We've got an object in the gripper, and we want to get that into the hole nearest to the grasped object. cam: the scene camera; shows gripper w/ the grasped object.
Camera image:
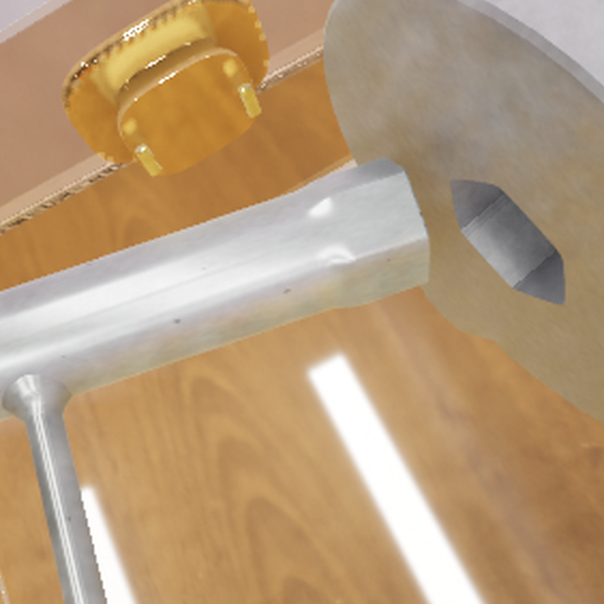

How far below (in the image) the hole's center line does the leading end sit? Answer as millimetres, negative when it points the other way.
-10.2
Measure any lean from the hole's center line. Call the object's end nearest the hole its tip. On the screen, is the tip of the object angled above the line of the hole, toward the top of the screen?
No
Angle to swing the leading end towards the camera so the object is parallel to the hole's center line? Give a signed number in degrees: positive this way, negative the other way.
-1
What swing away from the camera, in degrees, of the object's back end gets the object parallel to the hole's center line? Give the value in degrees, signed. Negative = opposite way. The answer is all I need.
-1
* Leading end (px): (407,219)
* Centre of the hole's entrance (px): (505,241)
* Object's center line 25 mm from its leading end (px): (218,283)
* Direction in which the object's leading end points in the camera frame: [0.95, -0.32, 0.00]
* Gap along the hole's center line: 7.7 mm
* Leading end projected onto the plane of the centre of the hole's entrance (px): (453,179)
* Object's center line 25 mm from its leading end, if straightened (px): (254,347)
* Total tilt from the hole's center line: 22 degrees
